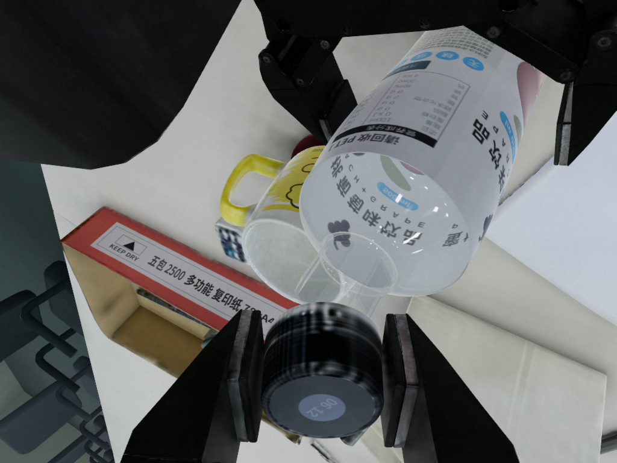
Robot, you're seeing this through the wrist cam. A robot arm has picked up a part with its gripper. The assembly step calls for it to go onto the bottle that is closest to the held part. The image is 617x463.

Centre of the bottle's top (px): [331, 307]
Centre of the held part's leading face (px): [322, 341]
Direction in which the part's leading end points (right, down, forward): [0.04, -0.61, 0.80]
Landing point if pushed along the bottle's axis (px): [345, 304]
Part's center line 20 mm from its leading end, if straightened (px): [286, 404]

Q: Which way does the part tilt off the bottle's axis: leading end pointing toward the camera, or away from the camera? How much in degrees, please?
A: Away, 17°

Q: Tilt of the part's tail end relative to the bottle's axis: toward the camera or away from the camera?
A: Toward

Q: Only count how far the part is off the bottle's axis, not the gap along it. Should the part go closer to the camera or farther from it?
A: Farther

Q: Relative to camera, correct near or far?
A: Far
